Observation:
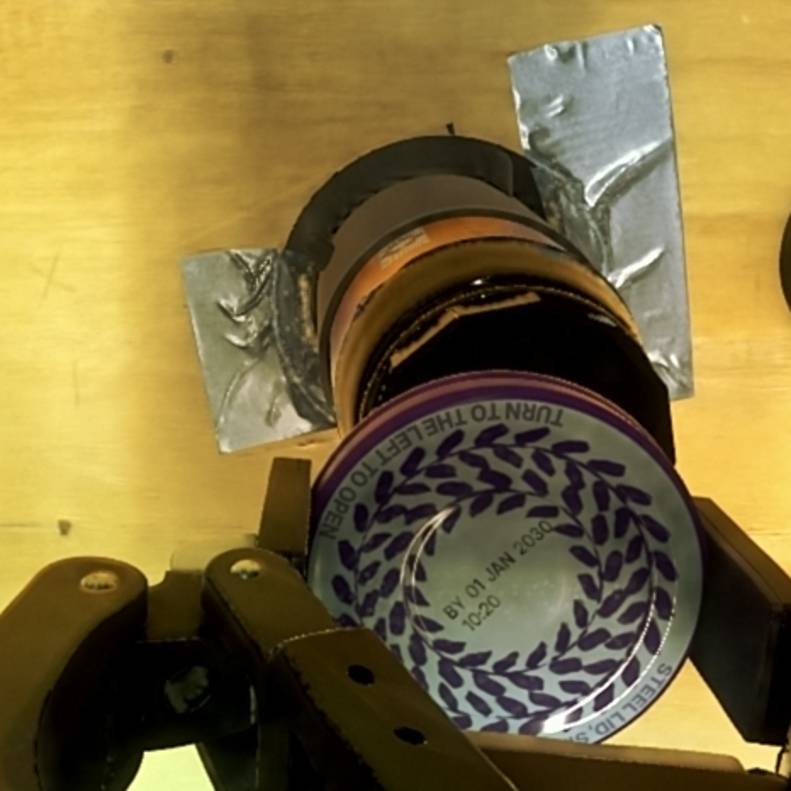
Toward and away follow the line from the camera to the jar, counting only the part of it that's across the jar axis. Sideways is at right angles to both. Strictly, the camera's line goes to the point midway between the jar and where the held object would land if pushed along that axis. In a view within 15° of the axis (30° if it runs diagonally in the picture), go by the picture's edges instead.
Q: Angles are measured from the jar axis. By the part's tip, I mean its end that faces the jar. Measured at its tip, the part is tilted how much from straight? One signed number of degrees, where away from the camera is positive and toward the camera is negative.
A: +3.4°
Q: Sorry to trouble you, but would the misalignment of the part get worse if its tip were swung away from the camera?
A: Yes
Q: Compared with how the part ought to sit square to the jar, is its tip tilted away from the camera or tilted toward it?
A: Away from the camera
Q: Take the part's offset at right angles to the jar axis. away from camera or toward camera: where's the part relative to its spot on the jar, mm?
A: away from camera, 4.4 mm
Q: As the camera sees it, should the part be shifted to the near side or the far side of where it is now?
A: the near side
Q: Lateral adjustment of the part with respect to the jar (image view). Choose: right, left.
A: Right
